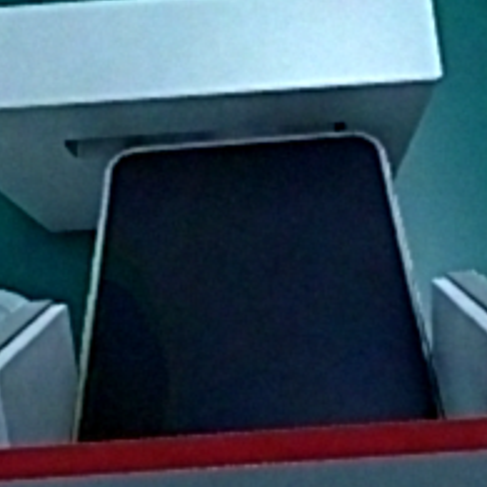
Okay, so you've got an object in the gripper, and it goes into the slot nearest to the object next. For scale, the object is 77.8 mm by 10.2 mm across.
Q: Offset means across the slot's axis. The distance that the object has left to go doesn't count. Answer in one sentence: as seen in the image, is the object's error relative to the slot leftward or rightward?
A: Its error is rightward.

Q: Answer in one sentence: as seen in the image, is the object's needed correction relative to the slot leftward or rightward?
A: Its needed correction is leftward.

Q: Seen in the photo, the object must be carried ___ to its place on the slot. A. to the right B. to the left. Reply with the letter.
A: B

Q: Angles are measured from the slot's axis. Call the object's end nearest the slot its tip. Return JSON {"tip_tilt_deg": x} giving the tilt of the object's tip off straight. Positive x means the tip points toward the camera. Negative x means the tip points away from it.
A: {"tip_tilt_deg": -20}
